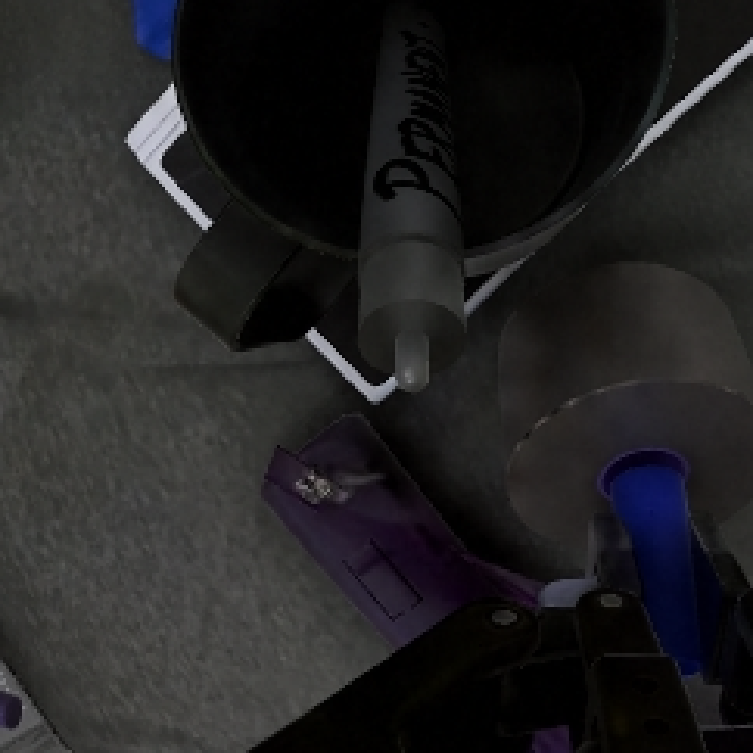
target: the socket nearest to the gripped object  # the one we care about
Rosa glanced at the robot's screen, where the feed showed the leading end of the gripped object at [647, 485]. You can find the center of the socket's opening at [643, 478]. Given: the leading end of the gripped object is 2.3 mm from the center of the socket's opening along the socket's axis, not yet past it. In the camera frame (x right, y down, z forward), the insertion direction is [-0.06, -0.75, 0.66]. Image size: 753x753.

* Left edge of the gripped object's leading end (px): [610, 490]
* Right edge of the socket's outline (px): [685, 469]
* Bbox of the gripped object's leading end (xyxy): [610, 464, 683, 504]
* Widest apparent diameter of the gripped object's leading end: 74 px
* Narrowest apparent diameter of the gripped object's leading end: 39 px
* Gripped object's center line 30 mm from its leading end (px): [659, 604]
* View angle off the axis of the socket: 53.4°
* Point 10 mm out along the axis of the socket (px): [650, 513]
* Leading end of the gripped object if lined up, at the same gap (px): [645, 485]
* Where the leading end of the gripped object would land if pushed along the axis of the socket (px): [645, 477]

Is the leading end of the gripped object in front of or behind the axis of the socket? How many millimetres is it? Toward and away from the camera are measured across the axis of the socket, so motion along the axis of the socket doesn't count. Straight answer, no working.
In front, 0.1 mm

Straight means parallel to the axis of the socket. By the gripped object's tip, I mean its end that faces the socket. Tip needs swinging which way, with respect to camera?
Away from the camera.

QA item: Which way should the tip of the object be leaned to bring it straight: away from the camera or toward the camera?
The tip should be leaned 3.9° away from the camera.

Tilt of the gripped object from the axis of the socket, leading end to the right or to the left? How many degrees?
Right, 4.3°

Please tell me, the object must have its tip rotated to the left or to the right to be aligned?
To the left.
